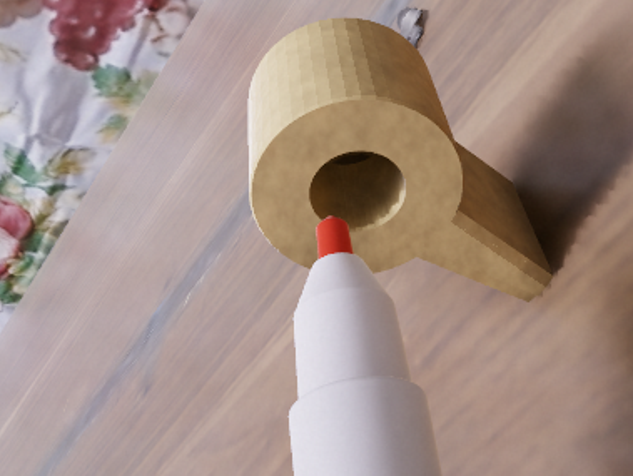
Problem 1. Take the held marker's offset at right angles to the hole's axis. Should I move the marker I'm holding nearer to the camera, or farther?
I should move it farther.
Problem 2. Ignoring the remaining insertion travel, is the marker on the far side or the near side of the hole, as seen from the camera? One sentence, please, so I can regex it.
It is on the near side.
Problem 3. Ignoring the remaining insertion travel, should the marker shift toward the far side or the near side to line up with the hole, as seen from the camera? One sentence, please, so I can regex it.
It should shift toward the far side.
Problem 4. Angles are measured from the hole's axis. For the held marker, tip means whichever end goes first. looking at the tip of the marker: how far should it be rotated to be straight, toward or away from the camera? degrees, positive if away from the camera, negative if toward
+20°
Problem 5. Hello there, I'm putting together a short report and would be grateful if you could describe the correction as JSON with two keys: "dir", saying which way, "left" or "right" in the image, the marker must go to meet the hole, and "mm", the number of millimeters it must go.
{"dir": "right", "mm": 4.4}
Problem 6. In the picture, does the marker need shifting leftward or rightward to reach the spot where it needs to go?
It needs shifting rightward.
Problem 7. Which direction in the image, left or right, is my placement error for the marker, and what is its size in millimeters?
Left, 4.4 mm
